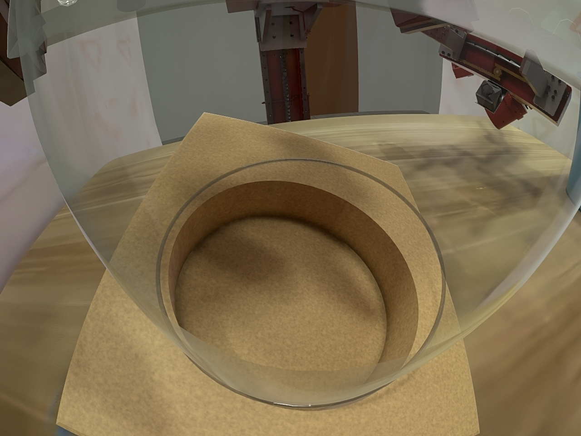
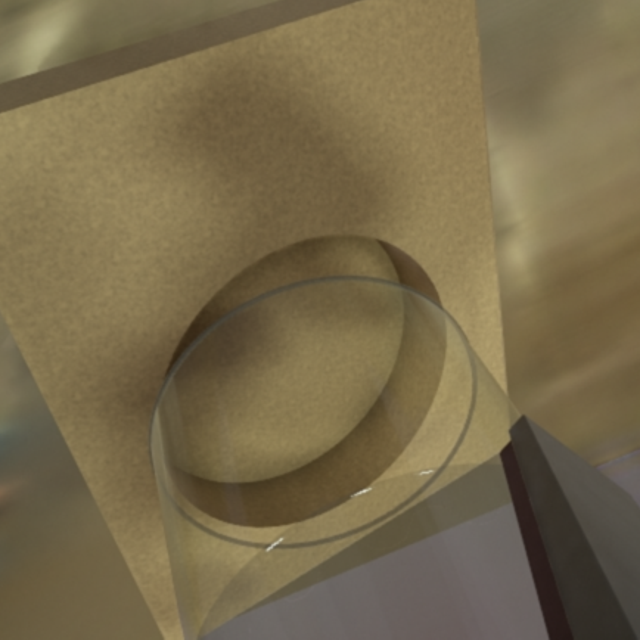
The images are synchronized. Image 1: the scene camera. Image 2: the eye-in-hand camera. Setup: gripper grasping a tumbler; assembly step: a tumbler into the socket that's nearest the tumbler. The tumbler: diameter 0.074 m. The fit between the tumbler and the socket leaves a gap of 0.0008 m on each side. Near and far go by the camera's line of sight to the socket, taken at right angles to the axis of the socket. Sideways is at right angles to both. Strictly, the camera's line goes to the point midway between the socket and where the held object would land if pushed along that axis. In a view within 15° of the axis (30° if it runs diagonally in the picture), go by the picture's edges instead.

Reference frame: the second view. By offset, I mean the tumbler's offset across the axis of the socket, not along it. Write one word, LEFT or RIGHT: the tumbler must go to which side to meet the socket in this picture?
RIGHT
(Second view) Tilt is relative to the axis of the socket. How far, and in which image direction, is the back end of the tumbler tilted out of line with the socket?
14° to the left
